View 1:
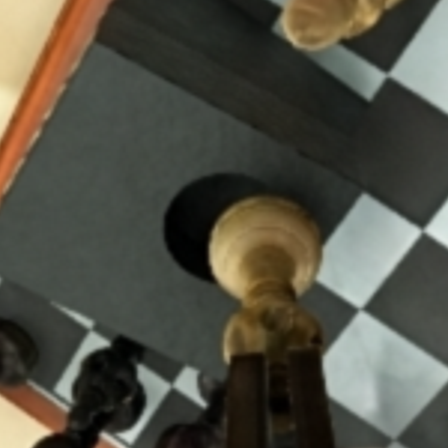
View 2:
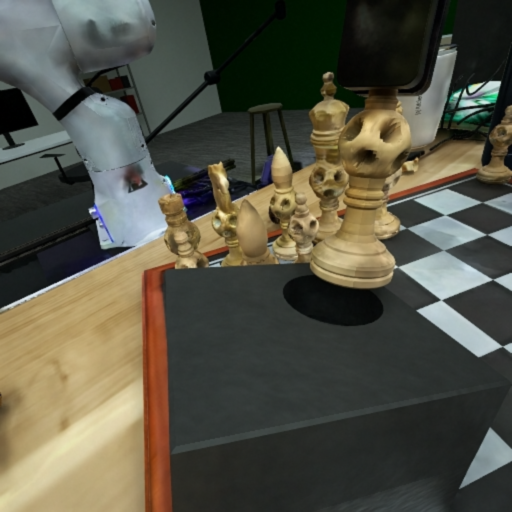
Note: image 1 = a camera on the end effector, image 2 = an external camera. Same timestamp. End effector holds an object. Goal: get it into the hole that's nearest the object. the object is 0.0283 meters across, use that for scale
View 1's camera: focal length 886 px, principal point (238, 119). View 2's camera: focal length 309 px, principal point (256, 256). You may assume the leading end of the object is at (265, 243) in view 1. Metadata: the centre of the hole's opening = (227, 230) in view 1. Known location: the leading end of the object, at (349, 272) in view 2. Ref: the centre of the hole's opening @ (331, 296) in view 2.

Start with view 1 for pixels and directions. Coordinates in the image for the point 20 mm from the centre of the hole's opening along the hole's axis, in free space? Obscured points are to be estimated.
(226, 271)
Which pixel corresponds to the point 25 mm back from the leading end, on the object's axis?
(268, 296)
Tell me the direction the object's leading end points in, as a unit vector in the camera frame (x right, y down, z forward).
[-0.01, -0.36, 0.93]
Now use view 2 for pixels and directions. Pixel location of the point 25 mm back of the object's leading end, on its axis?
(360, 203)
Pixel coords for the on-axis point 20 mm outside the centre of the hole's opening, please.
(342, 242)
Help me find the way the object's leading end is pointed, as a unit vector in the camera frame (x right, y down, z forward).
[-0.04, 0.93, 0.36]
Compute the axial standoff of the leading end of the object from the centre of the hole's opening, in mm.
7
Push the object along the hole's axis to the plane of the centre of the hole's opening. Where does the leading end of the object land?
(345, 288)
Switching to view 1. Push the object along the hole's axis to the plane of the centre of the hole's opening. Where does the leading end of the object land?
(264, 230)
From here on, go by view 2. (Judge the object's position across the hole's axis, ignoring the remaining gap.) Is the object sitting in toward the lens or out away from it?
out
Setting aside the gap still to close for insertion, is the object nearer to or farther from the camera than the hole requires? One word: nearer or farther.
farther
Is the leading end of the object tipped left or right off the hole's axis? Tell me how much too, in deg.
2° right
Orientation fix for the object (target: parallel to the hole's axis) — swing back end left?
No
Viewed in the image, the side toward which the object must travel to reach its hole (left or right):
Left
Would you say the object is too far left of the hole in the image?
No
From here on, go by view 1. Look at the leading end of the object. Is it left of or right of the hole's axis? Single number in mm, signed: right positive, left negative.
10
